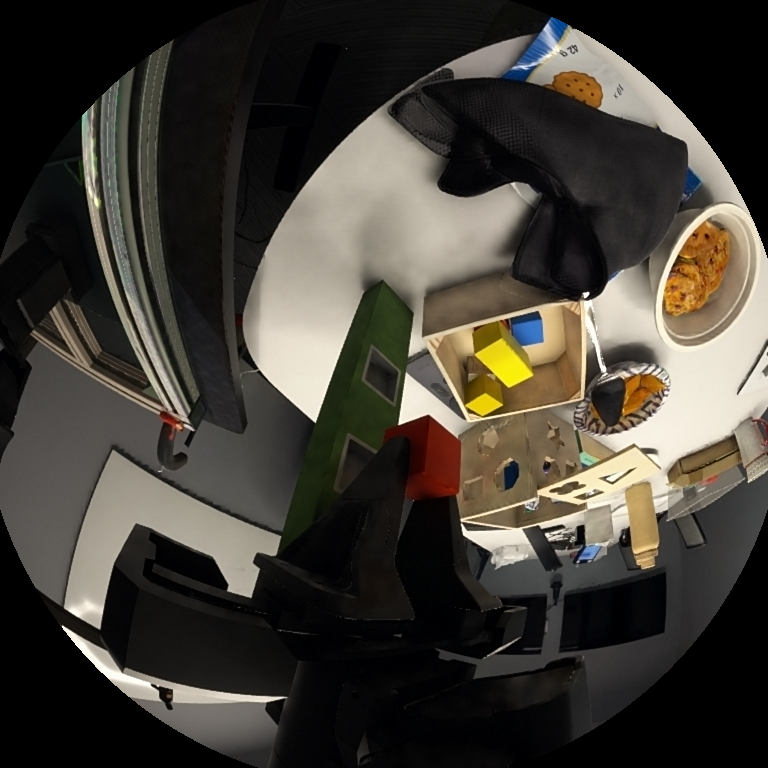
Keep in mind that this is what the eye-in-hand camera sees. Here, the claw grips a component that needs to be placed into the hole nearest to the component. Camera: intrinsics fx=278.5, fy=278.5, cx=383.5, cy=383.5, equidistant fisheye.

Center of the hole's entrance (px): [363, 472]
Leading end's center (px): [399, 466]
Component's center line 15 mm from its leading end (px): [423, 460]
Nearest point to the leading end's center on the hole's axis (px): [401, 465]

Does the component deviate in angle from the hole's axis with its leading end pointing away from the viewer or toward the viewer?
Away

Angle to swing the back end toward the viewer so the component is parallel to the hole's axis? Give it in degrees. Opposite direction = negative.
-2

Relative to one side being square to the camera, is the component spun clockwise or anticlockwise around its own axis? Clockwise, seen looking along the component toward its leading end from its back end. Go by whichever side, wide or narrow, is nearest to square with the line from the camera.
Clockwise

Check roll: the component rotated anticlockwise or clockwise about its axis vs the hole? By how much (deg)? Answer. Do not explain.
2 deg clockwise

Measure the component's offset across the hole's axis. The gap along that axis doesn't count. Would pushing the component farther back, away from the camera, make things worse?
No

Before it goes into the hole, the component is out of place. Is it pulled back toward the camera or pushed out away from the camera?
Pulled back
